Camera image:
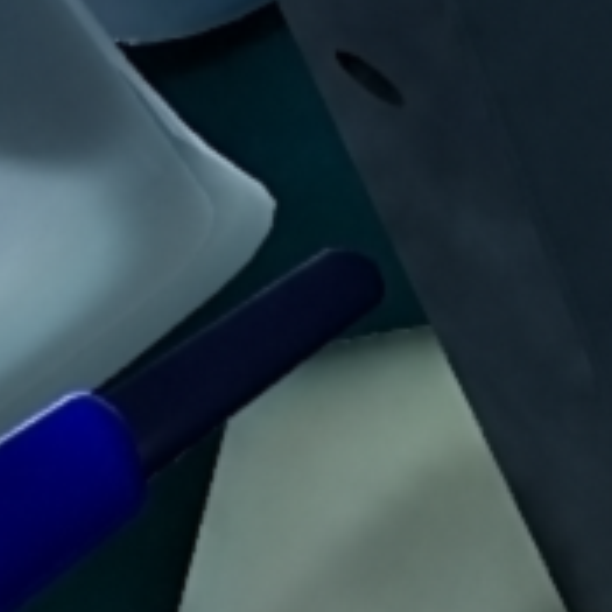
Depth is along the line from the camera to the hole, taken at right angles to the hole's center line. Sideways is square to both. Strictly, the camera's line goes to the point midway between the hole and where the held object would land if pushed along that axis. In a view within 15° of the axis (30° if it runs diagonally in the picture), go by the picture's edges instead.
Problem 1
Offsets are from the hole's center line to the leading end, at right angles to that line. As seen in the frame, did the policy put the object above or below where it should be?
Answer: Below

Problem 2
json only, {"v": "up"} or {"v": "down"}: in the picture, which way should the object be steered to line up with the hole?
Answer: {"v": "up"}

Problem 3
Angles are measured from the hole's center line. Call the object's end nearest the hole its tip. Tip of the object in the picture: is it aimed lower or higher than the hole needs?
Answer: lower

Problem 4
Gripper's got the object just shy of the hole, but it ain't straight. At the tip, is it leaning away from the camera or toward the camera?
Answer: Away

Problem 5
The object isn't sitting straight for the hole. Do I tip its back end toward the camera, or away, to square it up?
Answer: Away
